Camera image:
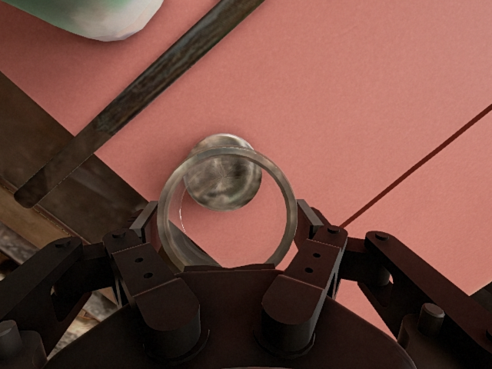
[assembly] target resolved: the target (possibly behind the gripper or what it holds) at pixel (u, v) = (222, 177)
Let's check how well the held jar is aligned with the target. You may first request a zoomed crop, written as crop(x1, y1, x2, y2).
crop(130, 139, 360, 369)
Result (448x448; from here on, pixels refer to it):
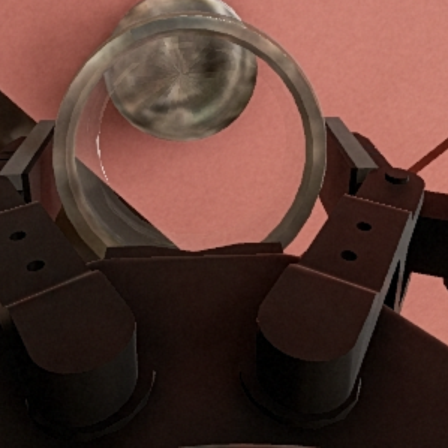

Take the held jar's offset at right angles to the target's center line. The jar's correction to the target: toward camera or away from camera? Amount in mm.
Toward camera, 11.4 mm.

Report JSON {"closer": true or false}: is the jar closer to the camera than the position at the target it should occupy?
{"closer": false}

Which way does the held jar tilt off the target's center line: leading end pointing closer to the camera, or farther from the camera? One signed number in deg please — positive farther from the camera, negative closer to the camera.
21.1
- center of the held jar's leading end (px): (193, 139)
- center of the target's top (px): (180, 73)
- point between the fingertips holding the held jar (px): (193, 145)
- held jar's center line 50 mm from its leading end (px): (191, 147)
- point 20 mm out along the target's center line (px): (178, 87)
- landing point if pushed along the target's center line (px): (194, 99)
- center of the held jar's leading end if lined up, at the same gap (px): (175, 109)
